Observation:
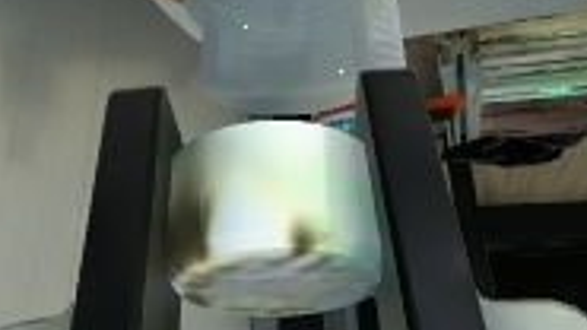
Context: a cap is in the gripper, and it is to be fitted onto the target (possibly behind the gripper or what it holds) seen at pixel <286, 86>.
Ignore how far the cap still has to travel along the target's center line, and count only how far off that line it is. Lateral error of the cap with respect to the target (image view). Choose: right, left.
Left
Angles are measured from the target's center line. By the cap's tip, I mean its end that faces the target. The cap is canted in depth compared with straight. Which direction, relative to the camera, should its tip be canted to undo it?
Toward the camera
